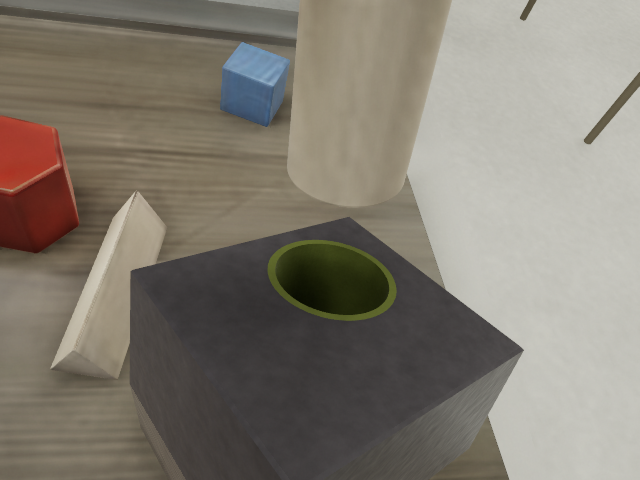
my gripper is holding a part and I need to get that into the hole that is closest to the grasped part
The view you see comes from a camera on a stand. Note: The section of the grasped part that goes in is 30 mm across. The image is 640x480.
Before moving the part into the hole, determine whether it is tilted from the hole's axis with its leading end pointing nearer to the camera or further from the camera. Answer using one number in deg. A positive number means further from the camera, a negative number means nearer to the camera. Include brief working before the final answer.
If it were straight, the part would be seen about 66° from end-on
It's seen about 56° from end-on
Its tail end leans 66 - 56 = 10° nearer to the camera, so its leading end points further from the camera
Answer: 10
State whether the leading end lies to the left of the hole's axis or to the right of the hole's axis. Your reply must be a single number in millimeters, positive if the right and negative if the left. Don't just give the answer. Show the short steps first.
Leading end at (345, 172), hole at (332, 276)
Gap along the axis ≈ 32.4 mm
Pushed straight in, it lands at (320, 274)
Its miss has a component of 12.5 px to the left
Scale that way ≈ 3.51 px/mm
Offset = 12.5 / 3.51 = 3.6 mm
Answer: -3.6
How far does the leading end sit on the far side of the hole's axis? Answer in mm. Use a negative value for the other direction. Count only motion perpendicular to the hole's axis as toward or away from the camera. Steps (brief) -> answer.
Leading end at (345, 172), hole at (332, 276)
Gap along the axis ≈ 32.4 mm
Pushed straight in, it lands at (320, 274)
Its miss has a component of 1.7 px nearer to the camera
Scale that way ≈ 2.02 px/mm
Offset = 1.7 / 2.02 = 0.8 mm
Answer: -0.8
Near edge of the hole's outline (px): (324, 312)
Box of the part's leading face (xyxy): [286, 140, 403, 209]
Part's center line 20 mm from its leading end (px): (357, 99)
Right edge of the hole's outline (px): (389, 290)
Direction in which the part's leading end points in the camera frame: [-0.10, 0.74, 0.67]
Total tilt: 11 degrees
